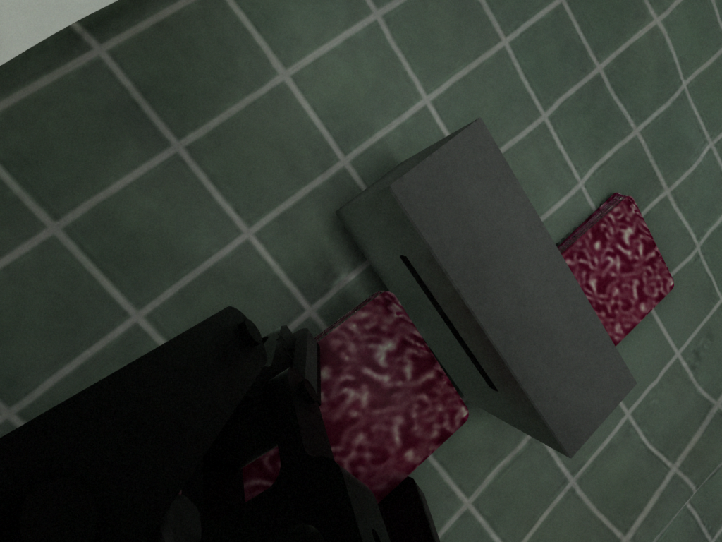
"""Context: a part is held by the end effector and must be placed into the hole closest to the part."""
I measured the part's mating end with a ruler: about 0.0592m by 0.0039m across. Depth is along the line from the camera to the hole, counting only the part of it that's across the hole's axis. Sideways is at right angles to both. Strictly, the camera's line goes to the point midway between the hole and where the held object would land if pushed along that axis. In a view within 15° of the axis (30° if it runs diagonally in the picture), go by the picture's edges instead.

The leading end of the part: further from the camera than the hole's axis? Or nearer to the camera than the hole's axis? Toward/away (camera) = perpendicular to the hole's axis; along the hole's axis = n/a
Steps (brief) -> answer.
Leading end at (431, 353), hole at (450, 325)
Gap along the axis ≈ 10.1 mm
Pushed straight in, it lands at (451, 334)
Its miss has a component of 4.8 px further from the camera
Scale that way ≈ 0.9 px/mm
Offset = 4.8 / 0.9 = 5.3 mm
Answer: further
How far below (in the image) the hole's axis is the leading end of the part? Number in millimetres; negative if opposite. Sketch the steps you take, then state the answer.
Leading end at (431, 353), hole at (450, 325)
Gap along the axis ≈ 10.1 mm
Pushed straight in, it lands at (451, 334)
Its miss has a component of 7.4 px toward the bottom of the picture
Scale that way ≈ 2.96 px/mm
Offset = 7.4 / 2.96 = 2.5 mm
Answer: 2.5
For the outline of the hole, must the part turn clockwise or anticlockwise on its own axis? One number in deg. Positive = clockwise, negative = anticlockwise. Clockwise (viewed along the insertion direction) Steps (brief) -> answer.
Across its leading end, its midline runs from (391, 289) to (467, 411)
Matched to the hole, that would run from (390, 289) to (469, 412)
So it's rolled about 3° clockwise
Answer: -3
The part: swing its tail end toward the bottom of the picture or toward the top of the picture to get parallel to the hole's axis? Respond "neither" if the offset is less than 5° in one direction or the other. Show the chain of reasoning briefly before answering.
Leading end at (431, 353)
30 mm back along its center line: (364, 409)
If it were straight, that would be at (366, 412)
The difference has a component of 4.4 px toward the top of the picture
At about 3.13 px/mm, that's 4.4 / 3.13 = 1.4 mm
Its tail end leans asin(1.4 / 30) = 3° that way, so its leading end points toward the bottom of the picture
Answer: neither
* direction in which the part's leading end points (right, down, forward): [0.79, -0.57, 0.24]
